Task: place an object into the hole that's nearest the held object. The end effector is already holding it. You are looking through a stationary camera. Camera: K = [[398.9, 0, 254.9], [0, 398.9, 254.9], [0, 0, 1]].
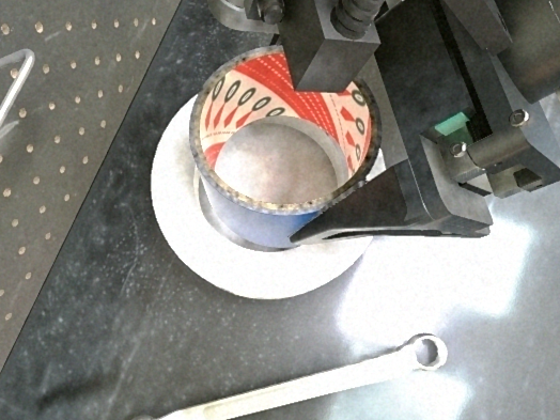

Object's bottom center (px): (281, 174)
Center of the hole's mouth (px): (268, 178)
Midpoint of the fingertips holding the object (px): (279, 163)
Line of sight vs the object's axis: 26°
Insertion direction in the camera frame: [0.01, 0.16, 0.99]
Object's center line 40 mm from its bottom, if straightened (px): (285, 142)
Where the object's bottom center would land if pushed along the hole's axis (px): (280, 178)
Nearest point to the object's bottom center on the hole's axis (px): (268, 175)
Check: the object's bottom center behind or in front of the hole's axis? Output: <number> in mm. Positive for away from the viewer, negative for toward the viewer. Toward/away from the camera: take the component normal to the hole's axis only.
0.9
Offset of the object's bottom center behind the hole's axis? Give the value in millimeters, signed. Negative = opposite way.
0.9
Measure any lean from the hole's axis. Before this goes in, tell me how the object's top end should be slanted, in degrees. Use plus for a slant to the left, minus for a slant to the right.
-2°
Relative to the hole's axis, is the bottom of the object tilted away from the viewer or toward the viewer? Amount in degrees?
Toward, 6°
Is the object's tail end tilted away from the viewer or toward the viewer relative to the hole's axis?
Away
